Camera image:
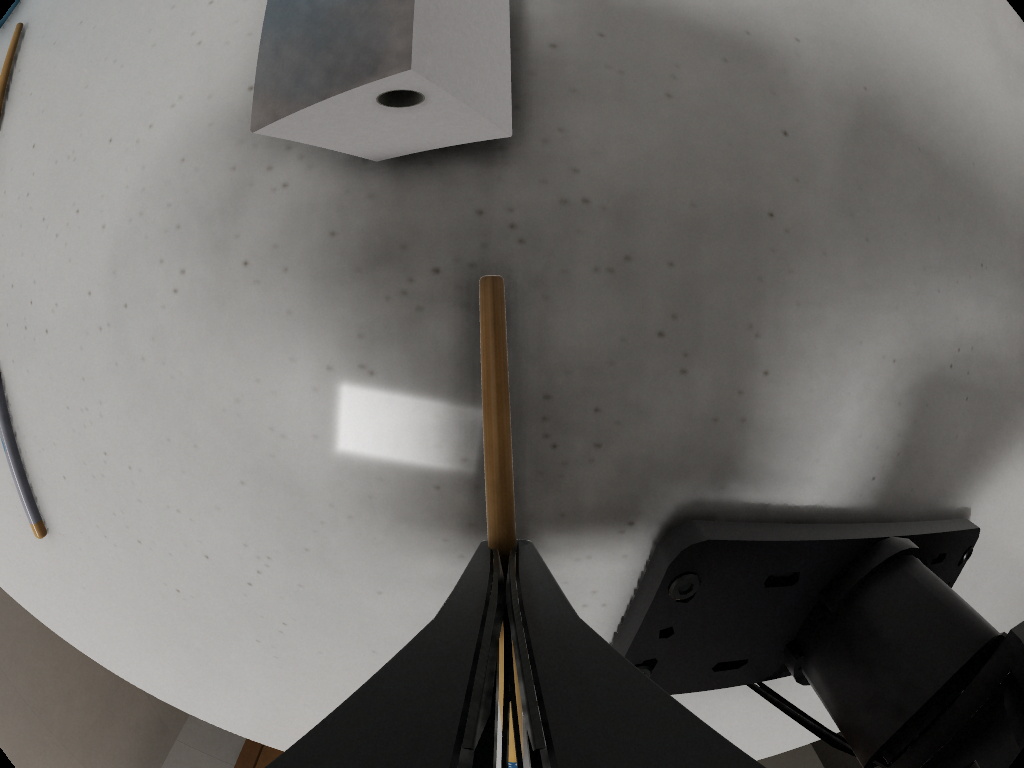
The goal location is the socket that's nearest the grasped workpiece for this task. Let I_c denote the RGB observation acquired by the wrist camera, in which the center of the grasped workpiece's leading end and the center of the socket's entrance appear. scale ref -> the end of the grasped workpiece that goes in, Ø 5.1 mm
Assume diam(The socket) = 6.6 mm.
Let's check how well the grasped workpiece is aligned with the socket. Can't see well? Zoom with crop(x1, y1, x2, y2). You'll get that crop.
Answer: crop(260, 0, 800, 540)
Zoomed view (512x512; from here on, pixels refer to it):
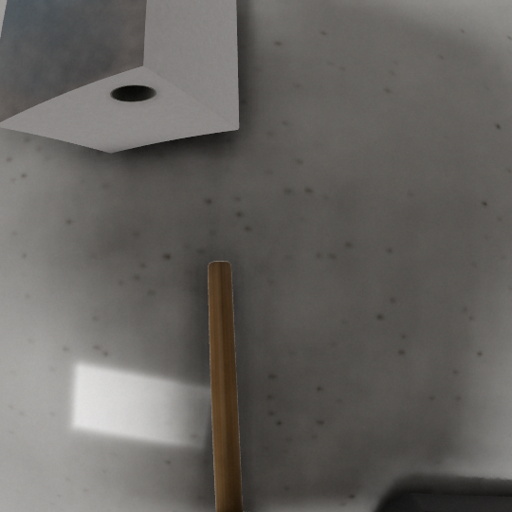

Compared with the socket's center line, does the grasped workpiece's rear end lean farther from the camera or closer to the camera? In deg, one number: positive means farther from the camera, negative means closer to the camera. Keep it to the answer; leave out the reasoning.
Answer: 2

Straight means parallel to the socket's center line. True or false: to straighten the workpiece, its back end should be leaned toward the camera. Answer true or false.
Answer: true

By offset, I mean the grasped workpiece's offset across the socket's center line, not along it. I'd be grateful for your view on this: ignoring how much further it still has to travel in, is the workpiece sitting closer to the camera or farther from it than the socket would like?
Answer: farther

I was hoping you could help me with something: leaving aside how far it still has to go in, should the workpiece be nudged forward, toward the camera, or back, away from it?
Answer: forward

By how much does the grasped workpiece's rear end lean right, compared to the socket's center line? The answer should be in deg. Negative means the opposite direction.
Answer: 1
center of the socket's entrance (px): x=133, y=93
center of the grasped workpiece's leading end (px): x=219, y=261
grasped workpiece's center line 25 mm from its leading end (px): x=224, y=393
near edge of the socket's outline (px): x=131, y=85
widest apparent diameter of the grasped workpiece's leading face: 24 px
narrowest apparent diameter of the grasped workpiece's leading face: 1 px
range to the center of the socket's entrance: 6.8 cm
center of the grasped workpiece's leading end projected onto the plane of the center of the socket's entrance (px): x=216, y=113
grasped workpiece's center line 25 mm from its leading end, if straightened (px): x=223, y=395
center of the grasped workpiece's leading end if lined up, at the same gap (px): x=134, y=265
